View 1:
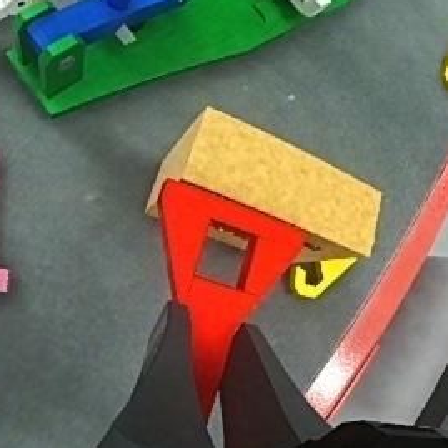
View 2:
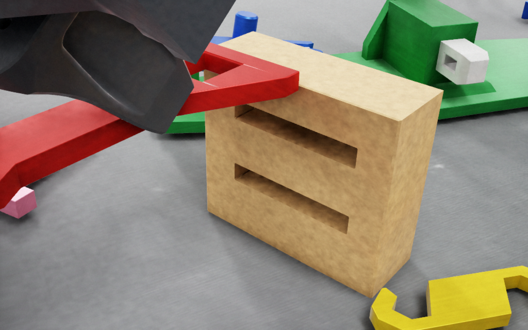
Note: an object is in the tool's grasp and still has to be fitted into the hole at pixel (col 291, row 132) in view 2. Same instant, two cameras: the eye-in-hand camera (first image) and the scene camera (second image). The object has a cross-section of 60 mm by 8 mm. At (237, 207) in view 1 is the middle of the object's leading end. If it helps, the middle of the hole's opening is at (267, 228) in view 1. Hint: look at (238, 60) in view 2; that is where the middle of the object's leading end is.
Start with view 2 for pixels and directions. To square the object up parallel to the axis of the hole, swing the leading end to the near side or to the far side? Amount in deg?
0°
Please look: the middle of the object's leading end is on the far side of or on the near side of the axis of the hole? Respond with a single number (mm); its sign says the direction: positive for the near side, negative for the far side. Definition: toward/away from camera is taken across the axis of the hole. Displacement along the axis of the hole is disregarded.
-5.3
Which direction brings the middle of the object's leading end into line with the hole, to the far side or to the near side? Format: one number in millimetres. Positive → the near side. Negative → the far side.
5.3
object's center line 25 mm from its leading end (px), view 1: (219, 268)
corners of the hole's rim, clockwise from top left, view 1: (204, 207), (211, 203), (324, 249), (314, 250)
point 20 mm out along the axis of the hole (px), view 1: (255, 269)
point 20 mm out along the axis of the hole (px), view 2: (259, 151)
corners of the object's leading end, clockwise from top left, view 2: (185, 33), (300, 71), (299, 90), (185, 51)
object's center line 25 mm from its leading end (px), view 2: (194, 79)
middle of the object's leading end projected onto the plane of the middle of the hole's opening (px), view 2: (244, 58)
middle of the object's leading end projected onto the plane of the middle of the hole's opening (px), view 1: (239, 199)
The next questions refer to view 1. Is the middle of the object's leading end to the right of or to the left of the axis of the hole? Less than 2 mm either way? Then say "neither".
left
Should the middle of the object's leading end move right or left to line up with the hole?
right
